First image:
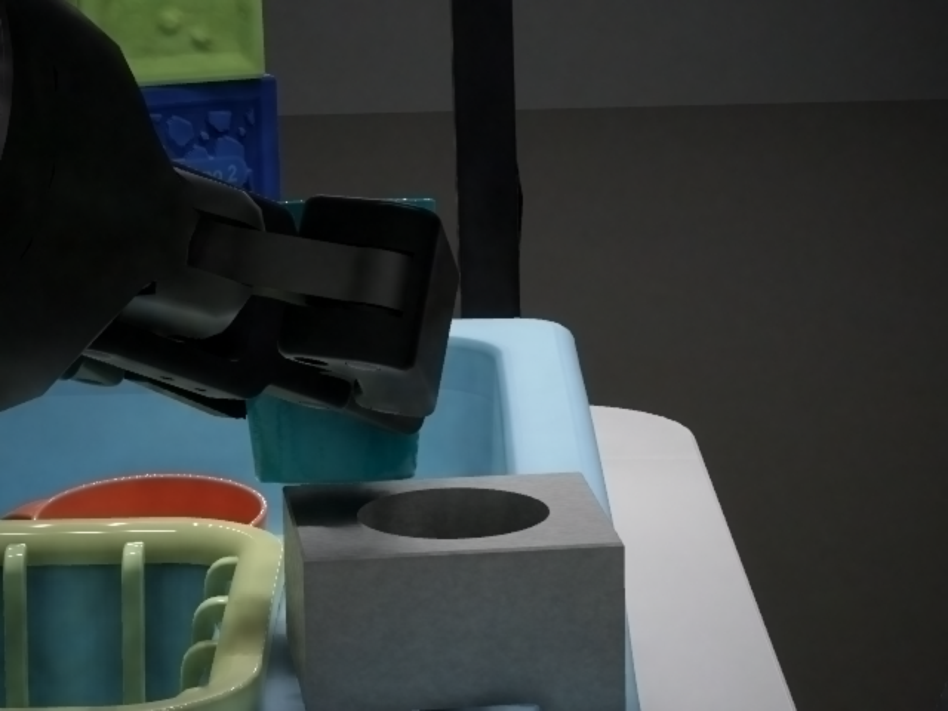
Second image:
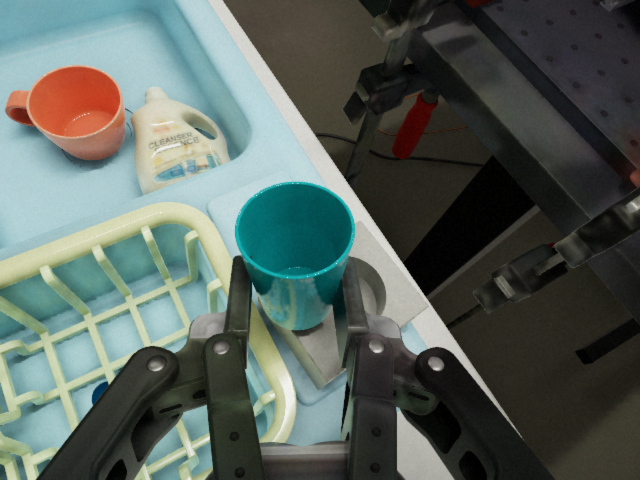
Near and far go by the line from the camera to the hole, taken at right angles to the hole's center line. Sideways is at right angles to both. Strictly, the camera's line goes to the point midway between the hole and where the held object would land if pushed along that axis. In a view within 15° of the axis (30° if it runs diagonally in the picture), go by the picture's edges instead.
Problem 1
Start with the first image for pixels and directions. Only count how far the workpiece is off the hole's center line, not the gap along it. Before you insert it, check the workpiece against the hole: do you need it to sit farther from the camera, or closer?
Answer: Closer
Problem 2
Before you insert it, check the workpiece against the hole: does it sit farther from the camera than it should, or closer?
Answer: Farther
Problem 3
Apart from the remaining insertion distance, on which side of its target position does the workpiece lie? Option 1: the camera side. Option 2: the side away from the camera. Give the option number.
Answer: 2
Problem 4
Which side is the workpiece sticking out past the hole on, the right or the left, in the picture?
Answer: left
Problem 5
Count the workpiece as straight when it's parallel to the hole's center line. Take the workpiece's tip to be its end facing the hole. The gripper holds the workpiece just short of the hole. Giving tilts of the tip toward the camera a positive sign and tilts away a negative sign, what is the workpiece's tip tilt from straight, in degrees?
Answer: +12°
